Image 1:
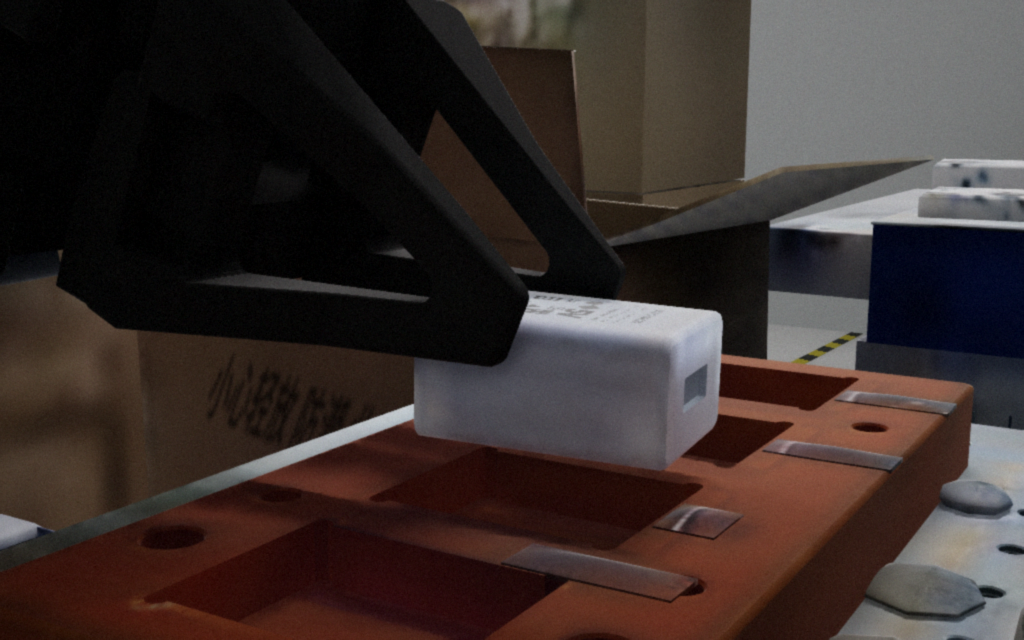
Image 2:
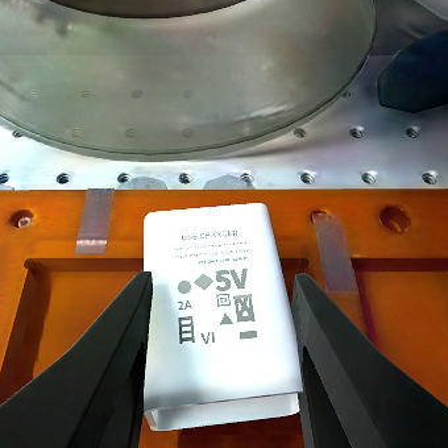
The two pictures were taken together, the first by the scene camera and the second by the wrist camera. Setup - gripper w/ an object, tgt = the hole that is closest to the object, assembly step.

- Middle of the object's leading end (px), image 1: (570, 433)
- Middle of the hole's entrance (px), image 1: (539, 491)
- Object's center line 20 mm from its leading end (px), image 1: (572, 324)
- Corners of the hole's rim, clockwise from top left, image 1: (364, 498), (484, 445), (708, 485), (611, 552)
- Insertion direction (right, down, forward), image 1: [-0.01, 0.98, 0.18]
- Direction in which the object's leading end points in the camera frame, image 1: [-0.01, 0.98, 0.19]
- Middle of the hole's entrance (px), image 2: (251, 335)
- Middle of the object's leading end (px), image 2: (214, 324)
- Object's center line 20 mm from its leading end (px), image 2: (215, 294)
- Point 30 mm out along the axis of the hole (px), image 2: (260, 293)
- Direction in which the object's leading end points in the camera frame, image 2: [-0.01, 0.66, 0.75]
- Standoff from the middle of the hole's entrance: 8 mm
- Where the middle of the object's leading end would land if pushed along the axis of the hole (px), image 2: (214, 334)
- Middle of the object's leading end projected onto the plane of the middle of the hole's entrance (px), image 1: (569, 477)
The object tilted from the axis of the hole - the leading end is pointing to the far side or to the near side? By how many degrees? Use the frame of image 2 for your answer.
Near side, 1°
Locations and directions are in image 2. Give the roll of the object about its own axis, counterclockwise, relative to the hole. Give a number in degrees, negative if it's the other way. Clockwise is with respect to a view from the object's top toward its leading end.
6
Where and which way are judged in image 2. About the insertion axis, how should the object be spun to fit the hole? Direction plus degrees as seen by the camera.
CW 6°
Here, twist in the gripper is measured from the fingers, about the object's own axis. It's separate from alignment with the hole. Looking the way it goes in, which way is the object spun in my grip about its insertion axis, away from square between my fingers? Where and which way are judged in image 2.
Counterclockwise
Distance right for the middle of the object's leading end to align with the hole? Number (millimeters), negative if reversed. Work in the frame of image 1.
-5
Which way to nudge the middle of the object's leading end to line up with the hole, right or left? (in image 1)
Left
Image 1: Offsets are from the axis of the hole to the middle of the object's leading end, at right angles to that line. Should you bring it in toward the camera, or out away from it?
In toward the camera
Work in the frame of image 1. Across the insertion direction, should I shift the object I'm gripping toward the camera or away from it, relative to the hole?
I should shift it toward the camera.
